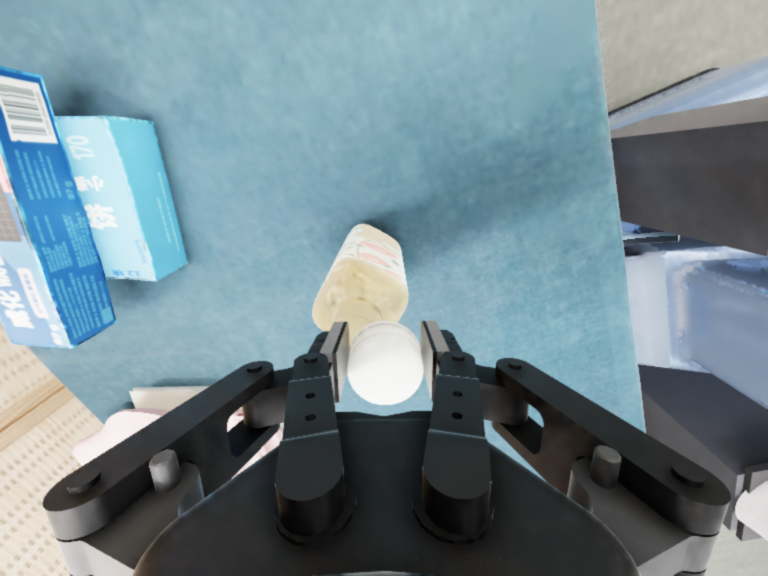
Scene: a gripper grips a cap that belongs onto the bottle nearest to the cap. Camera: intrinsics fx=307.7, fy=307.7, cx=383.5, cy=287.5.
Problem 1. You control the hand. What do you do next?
Swing the cap's rear end 8° away from the viewer, pivoting on its leading end. Move the cap 17.9 mm to the left and 1.8 mm away from the viewer. Then push it straight on.
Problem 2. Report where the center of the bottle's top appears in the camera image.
(353, 339)
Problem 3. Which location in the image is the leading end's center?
(385, 354)
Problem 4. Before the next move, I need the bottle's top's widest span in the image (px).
56 px
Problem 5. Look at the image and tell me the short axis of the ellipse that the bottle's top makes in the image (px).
48 px
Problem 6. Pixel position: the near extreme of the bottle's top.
(355, 314)
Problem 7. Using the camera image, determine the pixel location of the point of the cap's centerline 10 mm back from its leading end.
(385, 363)
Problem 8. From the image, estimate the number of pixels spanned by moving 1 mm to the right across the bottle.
1.7
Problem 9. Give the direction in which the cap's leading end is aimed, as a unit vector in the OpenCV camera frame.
[0.00, -0.25, 0.97]
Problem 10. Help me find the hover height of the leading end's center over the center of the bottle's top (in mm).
14.7 mm
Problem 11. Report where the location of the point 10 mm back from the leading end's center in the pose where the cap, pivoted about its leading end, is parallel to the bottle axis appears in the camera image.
(385, 365)
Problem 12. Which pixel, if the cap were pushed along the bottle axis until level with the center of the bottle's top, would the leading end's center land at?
(385, 339)
